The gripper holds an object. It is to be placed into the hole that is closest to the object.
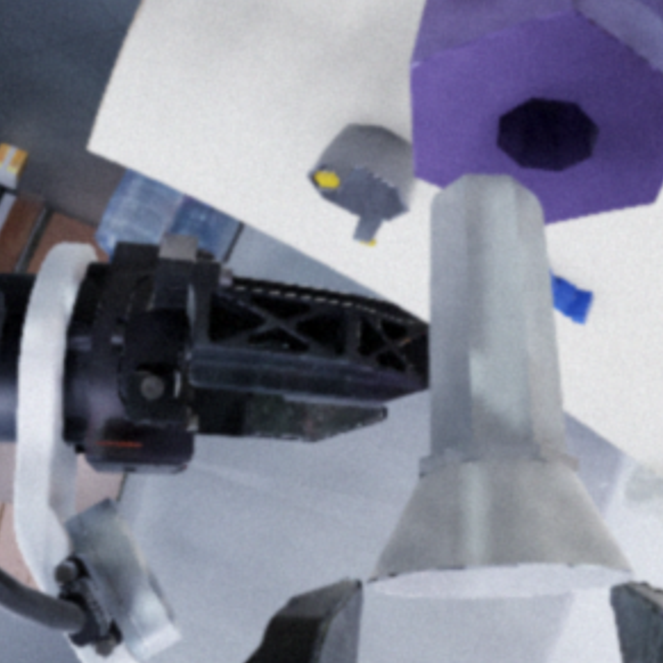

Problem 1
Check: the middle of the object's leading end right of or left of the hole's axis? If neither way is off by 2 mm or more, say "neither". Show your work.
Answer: Leading end at (484, 207), hole at (547, 136)
Gap along the axis ≈ 27.8 mm
Pushed straight in, it lands at (489, 126)
Its miss has a component of 57.9 px left
Scale that way ≈ 4.27 px/mm
Offset = 57.9 / 4.27 = 13.6 mm
Answer: left

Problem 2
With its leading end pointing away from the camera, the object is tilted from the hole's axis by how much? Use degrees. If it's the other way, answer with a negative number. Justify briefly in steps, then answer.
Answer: If it were straight, the object would be seen about 47° from end-on
It's seen about 48° from end-on
Its tail end leans 48 - 47 = 1° away from the camera, so its leading end points toward the camera
Answer: -1

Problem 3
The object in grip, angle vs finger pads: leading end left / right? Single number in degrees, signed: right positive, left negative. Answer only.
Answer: -1

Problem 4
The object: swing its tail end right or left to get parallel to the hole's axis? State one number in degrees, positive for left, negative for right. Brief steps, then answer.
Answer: Leading end at (484, 207)
50 mm back along its center line: (495, 423)
If it were straight, that would be at (470, 421)
The difference has a component of 24.9 px right
At about 5.8 px/mm, that's 24.9 / 5.8 = 4.3 mm
Its tail end leans asin(4.3 / 50) = 5° that way, so its leading end points left
Answer: 5
